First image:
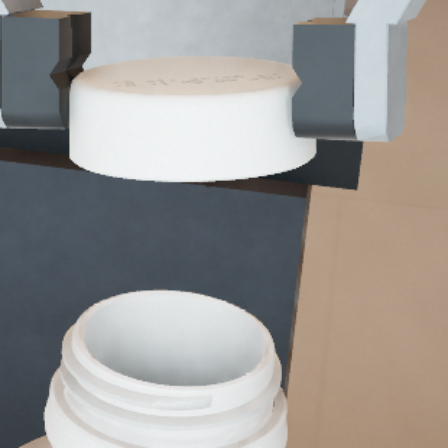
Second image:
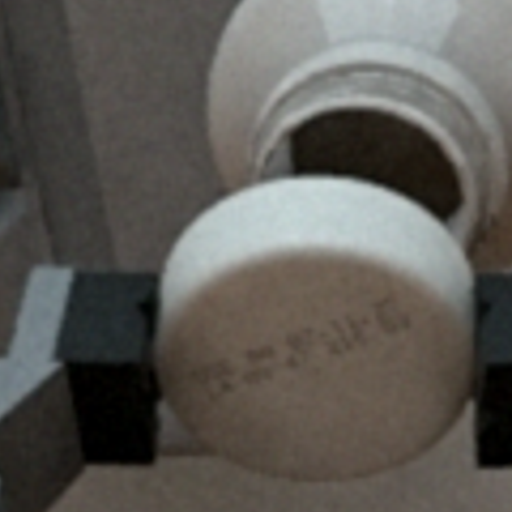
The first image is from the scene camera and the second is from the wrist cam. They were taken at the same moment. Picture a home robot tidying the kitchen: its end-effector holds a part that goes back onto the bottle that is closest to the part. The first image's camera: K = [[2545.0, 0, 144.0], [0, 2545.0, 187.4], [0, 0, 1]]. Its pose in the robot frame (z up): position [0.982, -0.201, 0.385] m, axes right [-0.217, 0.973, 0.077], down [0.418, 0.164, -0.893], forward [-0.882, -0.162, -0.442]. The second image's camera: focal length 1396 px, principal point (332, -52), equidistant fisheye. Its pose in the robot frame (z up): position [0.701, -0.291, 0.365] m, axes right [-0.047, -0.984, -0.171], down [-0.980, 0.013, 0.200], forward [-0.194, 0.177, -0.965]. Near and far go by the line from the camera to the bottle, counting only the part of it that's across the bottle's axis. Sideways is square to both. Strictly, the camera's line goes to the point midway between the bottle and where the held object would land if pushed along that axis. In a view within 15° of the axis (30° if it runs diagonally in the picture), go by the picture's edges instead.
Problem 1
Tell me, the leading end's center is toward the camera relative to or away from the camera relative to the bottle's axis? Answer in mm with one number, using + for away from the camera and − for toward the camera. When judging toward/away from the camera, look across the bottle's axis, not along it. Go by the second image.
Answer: 0.0
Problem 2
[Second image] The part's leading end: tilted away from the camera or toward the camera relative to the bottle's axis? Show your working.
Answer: Leading end at (318, 306)
10 mm back along its center line: (316, 358)
If it were straight, that would be at (302, 343)
The difference has a component of 10.3 px away from the camera
At about 7.34 px/mm, that's 10.3 / 7.34 = 1.4 mm
Its tail end leans asin(1.4 / 10) = 8° that way, so its leading end points toward the camera
Final answer: toward
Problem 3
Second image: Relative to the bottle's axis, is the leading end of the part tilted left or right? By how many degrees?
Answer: 12° left
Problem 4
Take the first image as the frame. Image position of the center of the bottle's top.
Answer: (174, 337)
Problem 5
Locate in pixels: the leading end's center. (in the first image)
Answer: (192, 155)
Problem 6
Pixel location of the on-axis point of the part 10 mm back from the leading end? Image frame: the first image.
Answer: (191, 93)
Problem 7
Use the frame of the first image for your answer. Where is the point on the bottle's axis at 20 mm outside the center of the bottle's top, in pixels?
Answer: (184, 228)
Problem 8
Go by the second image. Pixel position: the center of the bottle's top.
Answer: (361, 207)
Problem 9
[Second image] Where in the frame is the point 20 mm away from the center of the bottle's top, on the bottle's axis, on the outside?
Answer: (338, 264)
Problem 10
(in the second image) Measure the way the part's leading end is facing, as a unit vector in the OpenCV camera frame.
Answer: [0.01, -0.40, 0.92]
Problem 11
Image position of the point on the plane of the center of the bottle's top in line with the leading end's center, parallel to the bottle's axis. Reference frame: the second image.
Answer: (359, 206)
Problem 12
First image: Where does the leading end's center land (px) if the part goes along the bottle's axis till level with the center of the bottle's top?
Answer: (175, 337)
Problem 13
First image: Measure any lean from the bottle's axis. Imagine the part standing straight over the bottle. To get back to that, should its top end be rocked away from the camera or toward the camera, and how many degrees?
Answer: Toward the camera, 13 degrees.
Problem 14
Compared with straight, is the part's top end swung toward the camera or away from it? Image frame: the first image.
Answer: The top end is swung away from the camera.
